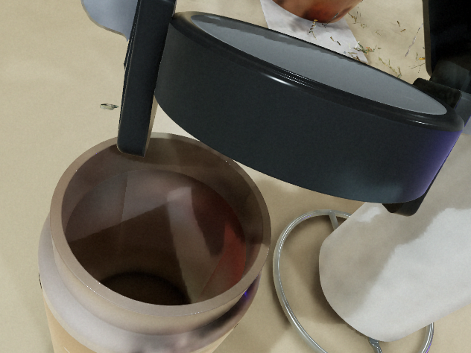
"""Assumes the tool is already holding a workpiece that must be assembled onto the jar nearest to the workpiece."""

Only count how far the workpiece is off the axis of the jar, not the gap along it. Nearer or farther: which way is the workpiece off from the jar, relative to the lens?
Farther
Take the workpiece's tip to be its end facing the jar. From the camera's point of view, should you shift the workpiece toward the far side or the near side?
The near side
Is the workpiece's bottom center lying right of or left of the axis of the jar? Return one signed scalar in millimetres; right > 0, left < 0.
21.8
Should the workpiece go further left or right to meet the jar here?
left
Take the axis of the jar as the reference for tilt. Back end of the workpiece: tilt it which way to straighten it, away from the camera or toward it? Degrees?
Toward the camera, 20°
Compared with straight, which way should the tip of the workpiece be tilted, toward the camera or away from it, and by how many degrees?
Away from the camera, 20°
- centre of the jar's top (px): (171, 208)
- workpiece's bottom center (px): (291, 124)
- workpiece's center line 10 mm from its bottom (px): (306, 88)
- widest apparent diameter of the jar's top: 224 px
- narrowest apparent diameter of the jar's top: 183 px
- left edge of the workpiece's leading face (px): (161, 78)
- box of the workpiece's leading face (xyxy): [153, 72, 426, 204]
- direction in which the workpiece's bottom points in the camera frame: [-0.30, 0.83, 0.47]
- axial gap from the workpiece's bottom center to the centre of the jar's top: 35.0 mm
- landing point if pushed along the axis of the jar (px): (249, 199)
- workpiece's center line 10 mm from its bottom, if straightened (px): (308, 95)
